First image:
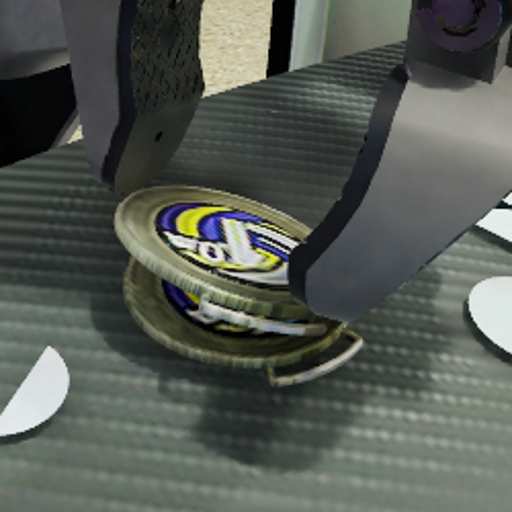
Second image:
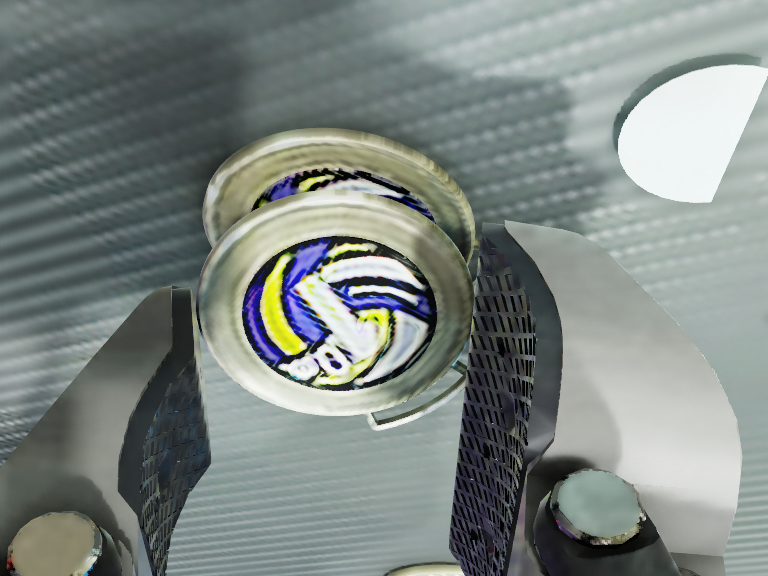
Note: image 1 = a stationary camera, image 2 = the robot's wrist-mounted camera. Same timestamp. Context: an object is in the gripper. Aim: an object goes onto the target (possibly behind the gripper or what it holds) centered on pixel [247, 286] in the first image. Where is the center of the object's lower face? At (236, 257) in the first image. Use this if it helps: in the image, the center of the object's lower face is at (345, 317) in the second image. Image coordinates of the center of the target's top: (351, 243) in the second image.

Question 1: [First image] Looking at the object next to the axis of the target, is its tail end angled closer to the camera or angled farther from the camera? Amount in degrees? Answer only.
12° farther

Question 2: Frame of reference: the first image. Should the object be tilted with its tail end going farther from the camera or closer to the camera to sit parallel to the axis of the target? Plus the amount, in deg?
12° closer

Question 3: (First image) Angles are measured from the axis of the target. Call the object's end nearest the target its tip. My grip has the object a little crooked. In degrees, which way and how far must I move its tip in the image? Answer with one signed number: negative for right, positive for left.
-12°

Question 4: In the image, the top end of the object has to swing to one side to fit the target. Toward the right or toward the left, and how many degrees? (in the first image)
Toward the left, 12°

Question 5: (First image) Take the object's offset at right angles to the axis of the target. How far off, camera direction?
5 mm too close to the camera.

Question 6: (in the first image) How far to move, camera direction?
5 mm away from the camera.
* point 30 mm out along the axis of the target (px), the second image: (327, 423)
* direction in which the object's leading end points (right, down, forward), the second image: [-0.03, -0.59, 0.81]
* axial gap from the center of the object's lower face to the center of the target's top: 10 mm
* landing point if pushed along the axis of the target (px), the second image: (352, 266)
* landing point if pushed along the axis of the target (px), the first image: (232, 303)

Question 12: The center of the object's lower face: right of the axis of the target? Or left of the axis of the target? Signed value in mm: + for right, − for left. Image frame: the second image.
1

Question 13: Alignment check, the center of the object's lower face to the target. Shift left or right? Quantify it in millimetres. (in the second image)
1 mm left
